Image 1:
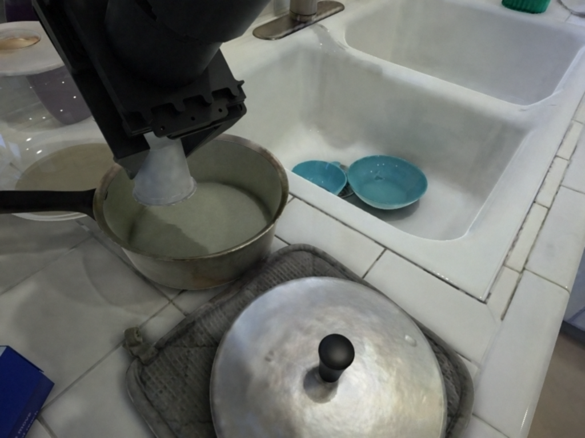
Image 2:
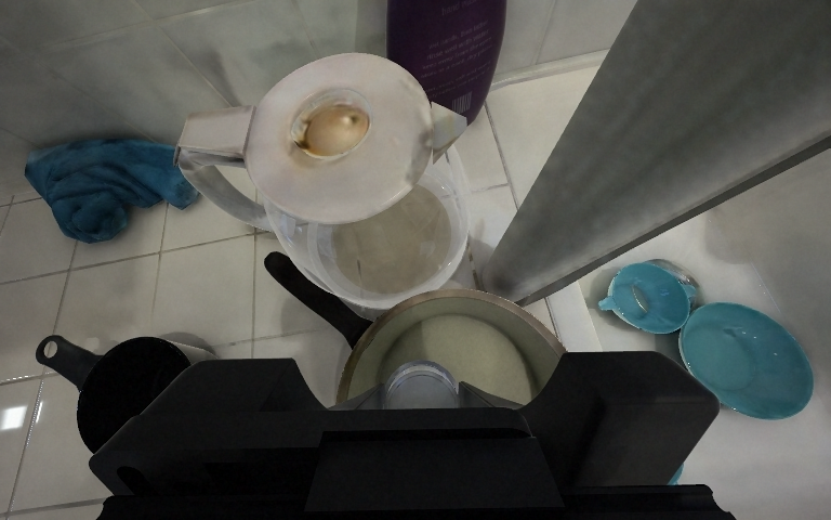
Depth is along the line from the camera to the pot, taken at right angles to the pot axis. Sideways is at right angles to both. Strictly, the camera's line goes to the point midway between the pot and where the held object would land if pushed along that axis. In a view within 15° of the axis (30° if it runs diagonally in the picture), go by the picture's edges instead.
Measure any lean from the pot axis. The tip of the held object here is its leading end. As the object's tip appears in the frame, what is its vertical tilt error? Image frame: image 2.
Tip tilted down
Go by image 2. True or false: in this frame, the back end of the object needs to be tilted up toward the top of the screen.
False
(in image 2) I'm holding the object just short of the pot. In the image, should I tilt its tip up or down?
Up
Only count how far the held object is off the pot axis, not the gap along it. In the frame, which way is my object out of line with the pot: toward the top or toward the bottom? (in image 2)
top
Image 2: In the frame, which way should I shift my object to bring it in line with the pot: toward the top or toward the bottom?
bottom
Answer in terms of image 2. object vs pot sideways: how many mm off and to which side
23 mm, left
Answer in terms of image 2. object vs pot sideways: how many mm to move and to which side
23 mm, right
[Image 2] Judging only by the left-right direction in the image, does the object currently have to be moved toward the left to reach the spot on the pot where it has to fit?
No
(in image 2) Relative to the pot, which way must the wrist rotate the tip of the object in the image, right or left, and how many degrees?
Right, 4.7 degrees
